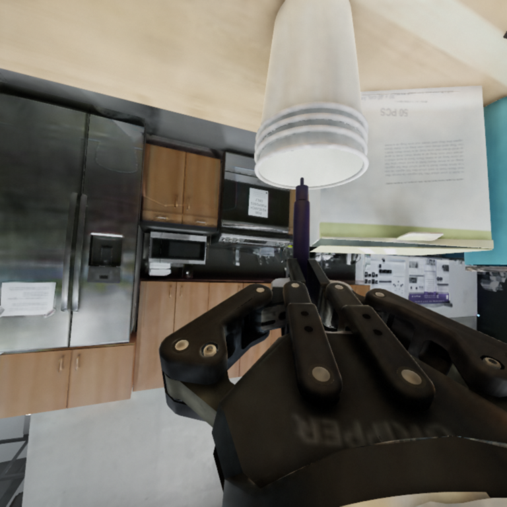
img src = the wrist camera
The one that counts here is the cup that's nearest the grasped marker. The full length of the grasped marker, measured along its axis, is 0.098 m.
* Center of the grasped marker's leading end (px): (302, 177)
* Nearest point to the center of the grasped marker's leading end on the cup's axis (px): (308, 177)
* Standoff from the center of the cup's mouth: 3.3 mm
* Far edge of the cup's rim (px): (307, 189)

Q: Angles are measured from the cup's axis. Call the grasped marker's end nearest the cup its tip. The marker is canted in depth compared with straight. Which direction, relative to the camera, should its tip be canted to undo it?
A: Toward the camera

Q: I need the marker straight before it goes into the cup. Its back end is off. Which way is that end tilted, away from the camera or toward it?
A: Toward the camera.
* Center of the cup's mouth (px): (308, 172)
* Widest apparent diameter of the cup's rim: 105 px
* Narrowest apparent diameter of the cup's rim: 41 px
